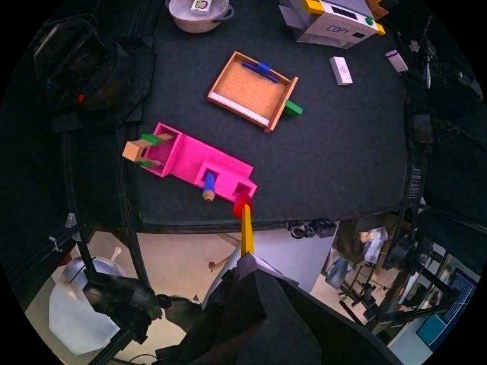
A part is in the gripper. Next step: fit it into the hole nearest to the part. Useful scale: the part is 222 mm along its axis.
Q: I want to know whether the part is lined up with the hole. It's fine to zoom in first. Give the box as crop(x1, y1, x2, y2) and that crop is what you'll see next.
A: crop(190, 150, 290, 250)
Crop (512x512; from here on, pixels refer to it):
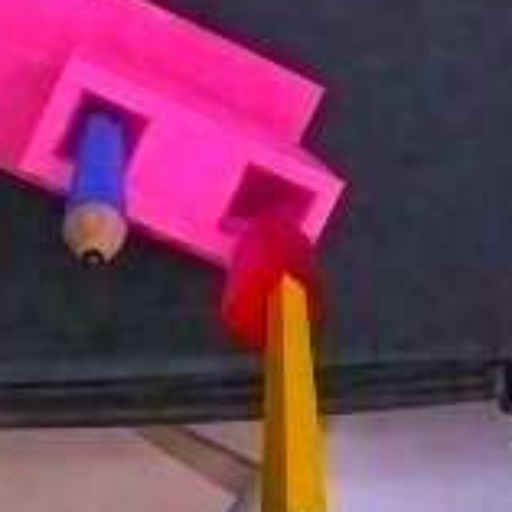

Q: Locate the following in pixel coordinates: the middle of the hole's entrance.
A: [265, 213]

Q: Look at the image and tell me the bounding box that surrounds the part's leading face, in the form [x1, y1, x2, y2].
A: [232, 204, 312, 281]

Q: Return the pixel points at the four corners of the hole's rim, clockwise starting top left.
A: [247, 161], [317, 194], [282, 262], [212, 232]

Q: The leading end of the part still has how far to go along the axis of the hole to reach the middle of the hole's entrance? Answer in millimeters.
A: Hard to tell from this far: about 0 to 25 mm. A closer look would help.

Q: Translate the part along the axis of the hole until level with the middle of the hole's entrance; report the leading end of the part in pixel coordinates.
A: [264, 230]

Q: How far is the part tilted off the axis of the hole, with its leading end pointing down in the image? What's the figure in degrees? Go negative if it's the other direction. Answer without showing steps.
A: 2

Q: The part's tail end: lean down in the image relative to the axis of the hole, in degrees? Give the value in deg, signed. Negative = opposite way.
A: -2

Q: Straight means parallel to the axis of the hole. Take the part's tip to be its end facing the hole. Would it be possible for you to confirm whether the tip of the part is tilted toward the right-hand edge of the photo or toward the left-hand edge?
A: It is tilted toward the right-hand edge.

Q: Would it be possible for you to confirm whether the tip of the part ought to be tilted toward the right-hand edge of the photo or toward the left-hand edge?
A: It ought to be tilted toward the left-hand edge.

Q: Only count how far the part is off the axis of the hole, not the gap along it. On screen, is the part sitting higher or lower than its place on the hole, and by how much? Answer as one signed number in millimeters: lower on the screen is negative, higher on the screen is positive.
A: -5.1 mm

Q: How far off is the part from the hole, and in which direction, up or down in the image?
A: 5.1 mm down

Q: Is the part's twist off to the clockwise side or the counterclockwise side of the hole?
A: clockwise

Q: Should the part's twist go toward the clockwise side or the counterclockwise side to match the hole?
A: counterclockwise
